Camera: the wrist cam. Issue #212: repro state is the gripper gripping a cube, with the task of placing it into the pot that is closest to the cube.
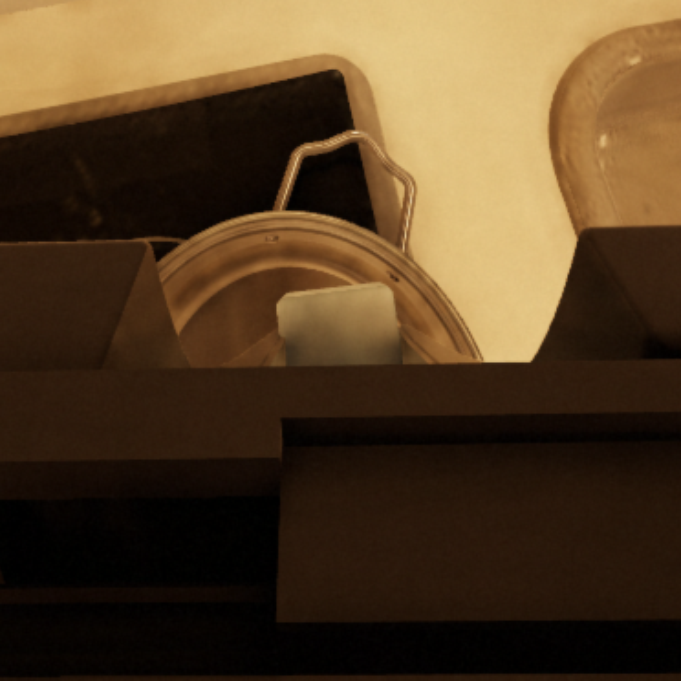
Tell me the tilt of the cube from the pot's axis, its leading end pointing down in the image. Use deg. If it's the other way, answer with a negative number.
-1

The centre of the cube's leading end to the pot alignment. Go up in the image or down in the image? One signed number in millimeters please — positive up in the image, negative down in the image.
-21

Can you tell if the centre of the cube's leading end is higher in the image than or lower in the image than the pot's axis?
higher

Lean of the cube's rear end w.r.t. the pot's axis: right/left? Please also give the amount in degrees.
left, 1°

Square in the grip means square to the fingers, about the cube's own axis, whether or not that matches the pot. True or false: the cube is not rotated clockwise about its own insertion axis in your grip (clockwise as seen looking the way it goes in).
True
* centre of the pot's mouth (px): (286, 447)
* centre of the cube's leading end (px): (339, 343)

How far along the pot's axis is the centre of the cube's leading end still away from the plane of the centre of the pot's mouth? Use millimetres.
Hard to tell when looking along the axis: about 0 to 19 mm. A side view would settle it.
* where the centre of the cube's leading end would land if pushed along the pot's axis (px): (338, 340)
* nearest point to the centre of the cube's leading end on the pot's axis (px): (285, 454)
